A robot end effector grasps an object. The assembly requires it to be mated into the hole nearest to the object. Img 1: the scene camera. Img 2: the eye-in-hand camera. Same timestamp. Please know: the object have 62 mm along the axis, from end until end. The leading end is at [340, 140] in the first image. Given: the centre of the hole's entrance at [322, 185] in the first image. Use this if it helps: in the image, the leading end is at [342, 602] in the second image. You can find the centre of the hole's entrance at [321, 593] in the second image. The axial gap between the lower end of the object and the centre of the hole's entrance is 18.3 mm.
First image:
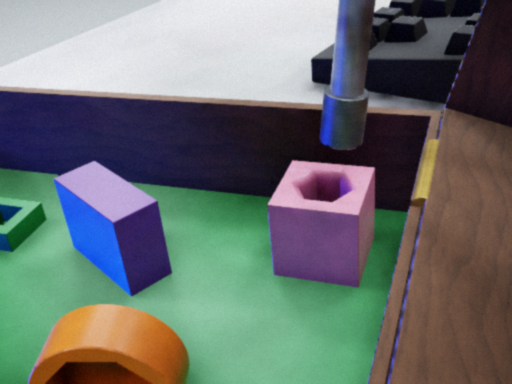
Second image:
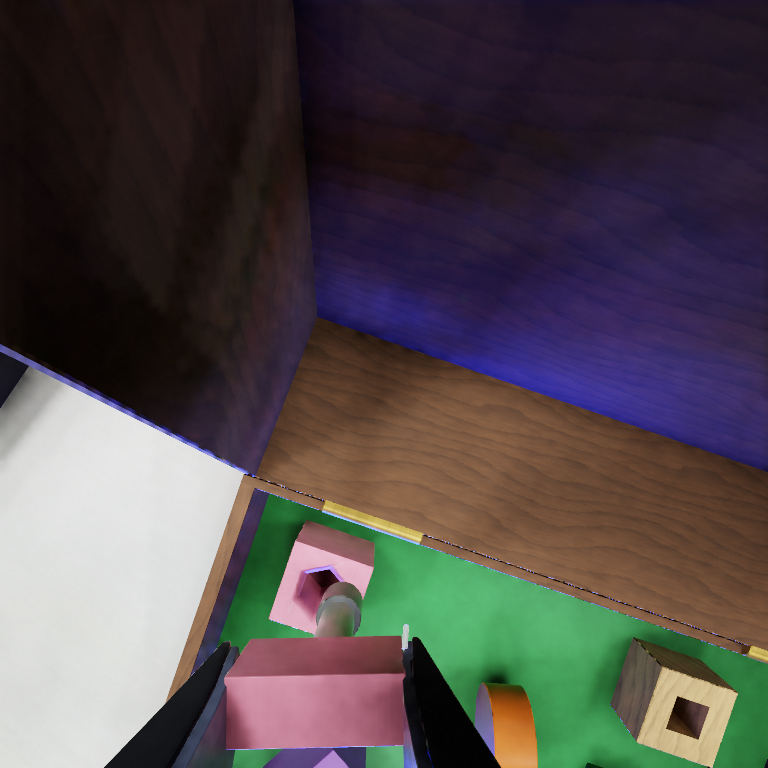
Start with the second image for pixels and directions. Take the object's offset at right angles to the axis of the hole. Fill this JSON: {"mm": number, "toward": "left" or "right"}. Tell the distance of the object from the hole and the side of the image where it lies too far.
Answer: {"mm": 6.6, "toward": "right"}
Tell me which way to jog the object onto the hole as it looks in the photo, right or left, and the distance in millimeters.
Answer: Left, 6.6 millimeters
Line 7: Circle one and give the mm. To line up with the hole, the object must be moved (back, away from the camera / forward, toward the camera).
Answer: Back, away from the camera, 6.3 mm
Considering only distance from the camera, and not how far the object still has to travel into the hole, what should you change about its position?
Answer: Move it farther from the camera
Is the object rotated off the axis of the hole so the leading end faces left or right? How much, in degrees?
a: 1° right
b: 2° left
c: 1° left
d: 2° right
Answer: d
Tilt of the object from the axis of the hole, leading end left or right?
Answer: Right
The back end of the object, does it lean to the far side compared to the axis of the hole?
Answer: No
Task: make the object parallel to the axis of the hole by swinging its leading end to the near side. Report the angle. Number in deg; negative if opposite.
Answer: +7
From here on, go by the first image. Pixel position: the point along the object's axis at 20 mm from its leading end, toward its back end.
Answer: [349, 68]
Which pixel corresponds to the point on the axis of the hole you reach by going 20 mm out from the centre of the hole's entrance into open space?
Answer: [320, 123]
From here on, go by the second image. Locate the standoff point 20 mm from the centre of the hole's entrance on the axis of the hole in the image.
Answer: [313, 622]
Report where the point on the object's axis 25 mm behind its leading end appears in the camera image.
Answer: [334, 633]
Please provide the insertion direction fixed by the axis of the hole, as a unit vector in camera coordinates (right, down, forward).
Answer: [-0.01, -0.01, 1.00]
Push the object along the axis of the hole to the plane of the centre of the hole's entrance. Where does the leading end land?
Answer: [346, 578]
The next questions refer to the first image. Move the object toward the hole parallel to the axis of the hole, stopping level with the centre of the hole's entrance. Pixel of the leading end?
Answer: [342, 198]
